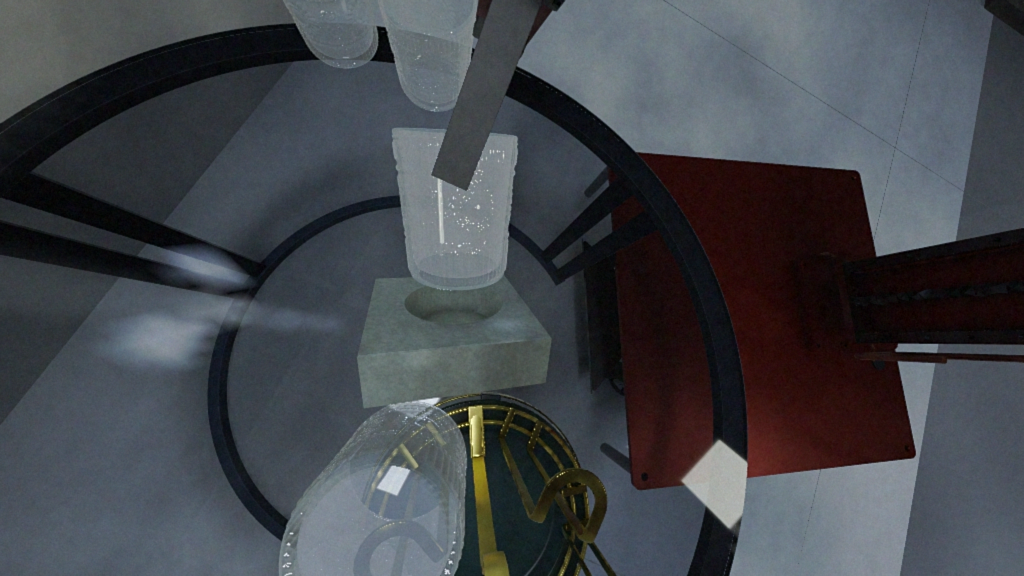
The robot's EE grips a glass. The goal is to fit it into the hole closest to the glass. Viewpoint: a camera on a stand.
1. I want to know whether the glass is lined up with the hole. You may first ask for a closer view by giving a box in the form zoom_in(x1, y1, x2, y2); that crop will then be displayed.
zoom_in(360, 140, 580, 360)
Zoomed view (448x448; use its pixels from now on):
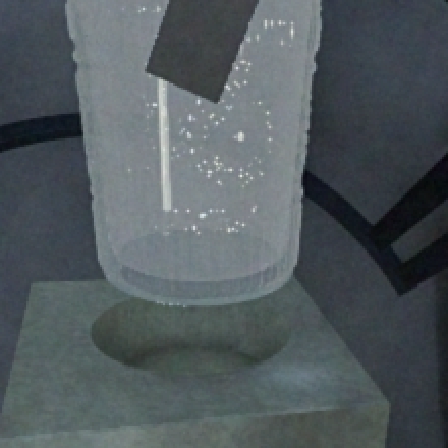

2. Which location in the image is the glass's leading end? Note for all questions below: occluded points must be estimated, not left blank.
x=200, y=271

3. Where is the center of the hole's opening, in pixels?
x=193, y=326

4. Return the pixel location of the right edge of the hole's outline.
x=290, y=326

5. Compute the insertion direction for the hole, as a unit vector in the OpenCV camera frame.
[-0.07, 0.92, 0.38]

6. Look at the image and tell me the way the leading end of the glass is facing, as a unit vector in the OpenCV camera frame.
[-0.06, 0.92, 0.39]

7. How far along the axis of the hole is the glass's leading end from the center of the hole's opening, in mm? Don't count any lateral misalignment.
20.9 mm

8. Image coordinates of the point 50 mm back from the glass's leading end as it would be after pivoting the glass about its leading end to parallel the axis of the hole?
x=201, y=134

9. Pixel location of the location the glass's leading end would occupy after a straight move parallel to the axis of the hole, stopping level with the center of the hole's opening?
x=199, y=322

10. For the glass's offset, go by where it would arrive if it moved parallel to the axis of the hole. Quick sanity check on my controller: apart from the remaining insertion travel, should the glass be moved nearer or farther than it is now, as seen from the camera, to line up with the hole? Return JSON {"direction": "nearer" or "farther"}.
{"direction": "nearer"}

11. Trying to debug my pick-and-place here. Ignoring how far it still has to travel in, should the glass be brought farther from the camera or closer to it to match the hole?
Closer
